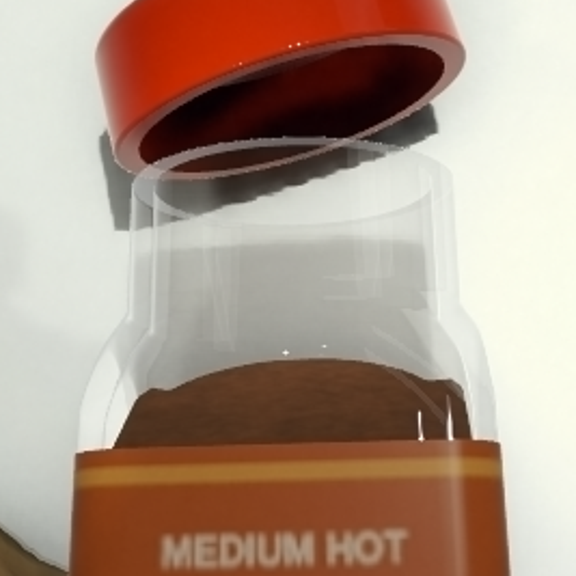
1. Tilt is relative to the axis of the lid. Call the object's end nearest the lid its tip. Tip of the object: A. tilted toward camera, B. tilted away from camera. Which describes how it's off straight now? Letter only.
B

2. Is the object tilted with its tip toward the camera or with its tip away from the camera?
It's tilted 2.8° with its tip away from the camera.

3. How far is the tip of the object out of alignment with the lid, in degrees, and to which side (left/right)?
14.7 degrees, right

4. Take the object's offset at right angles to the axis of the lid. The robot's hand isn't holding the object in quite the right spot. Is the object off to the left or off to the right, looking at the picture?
It's off to the left.

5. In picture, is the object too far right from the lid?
No
